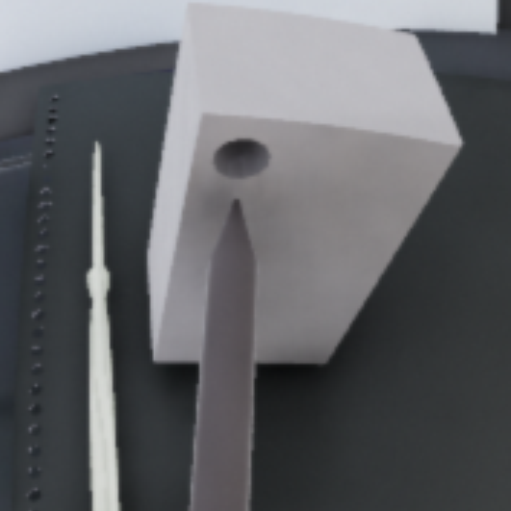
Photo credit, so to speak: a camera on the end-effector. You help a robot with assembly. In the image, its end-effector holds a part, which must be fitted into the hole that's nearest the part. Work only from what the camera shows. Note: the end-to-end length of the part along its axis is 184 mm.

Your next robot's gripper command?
Tilt the part's tail end 8 degrees to the right, pivoting on its leading end. Move the part 1.9 mm to the right and 8.5 mm nearer to the camera. Then guide it straight in.
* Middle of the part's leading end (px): [236, 199]
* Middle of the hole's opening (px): [241, 159]
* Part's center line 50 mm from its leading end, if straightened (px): [270, 459]
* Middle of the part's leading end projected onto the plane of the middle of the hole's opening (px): [235, 193]
